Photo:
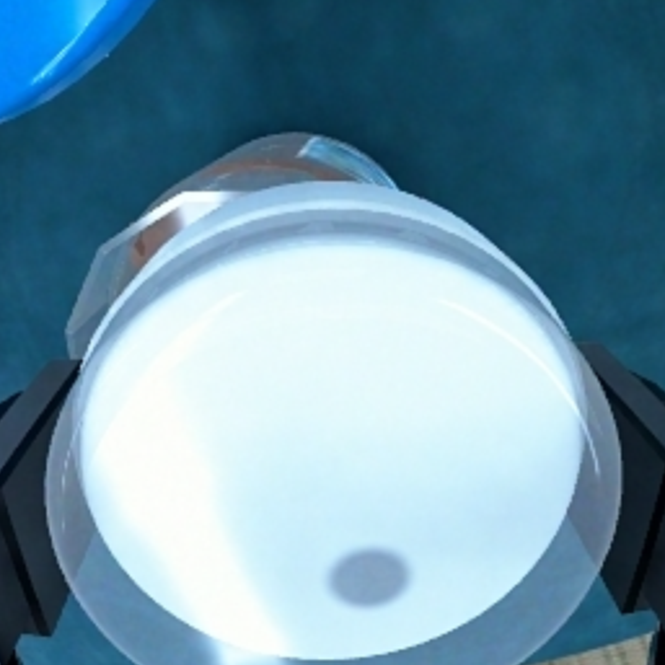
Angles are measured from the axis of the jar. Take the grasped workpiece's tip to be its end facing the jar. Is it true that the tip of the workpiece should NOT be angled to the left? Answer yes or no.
yes
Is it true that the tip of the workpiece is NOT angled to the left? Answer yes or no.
no
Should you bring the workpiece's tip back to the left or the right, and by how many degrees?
The right, 5°
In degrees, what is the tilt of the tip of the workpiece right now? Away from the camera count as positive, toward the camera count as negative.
+2°
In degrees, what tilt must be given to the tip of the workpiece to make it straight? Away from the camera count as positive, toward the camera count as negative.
-2°
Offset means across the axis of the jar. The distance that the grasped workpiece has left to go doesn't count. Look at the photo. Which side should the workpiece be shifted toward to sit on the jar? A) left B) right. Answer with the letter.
A
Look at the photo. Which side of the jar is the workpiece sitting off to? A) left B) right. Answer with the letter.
B
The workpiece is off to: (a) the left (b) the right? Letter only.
b
